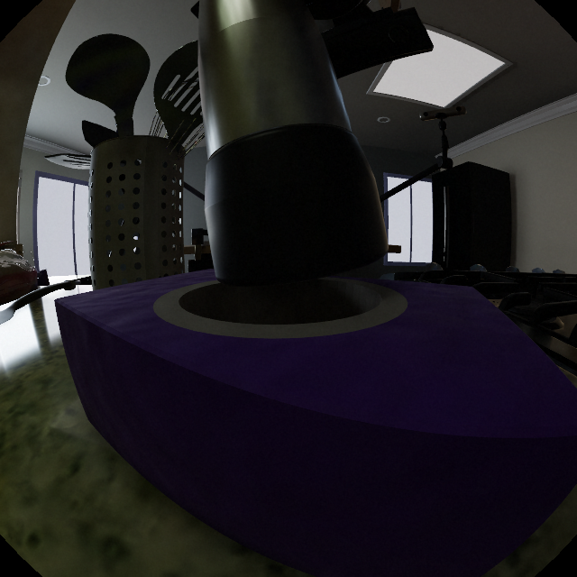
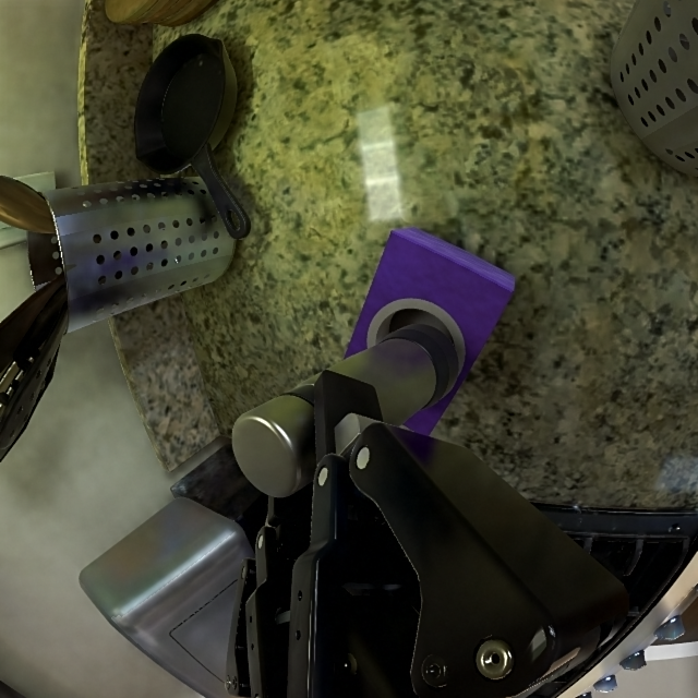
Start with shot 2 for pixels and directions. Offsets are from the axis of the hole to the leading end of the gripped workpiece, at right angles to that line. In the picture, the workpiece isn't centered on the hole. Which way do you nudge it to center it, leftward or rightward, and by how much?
Leftward, 8 mm
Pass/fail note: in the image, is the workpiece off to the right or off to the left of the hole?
Off to the right
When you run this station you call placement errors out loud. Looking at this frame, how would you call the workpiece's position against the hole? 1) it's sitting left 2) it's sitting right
2
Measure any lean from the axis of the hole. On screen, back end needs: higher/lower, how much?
Lower, 9.4°
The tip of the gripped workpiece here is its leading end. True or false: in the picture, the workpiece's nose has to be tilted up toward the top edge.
True
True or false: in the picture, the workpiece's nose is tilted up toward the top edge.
False
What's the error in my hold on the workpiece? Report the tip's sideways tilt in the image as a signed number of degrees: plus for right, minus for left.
5.4°
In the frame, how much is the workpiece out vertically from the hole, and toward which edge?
6 mm, toward the bottom edge
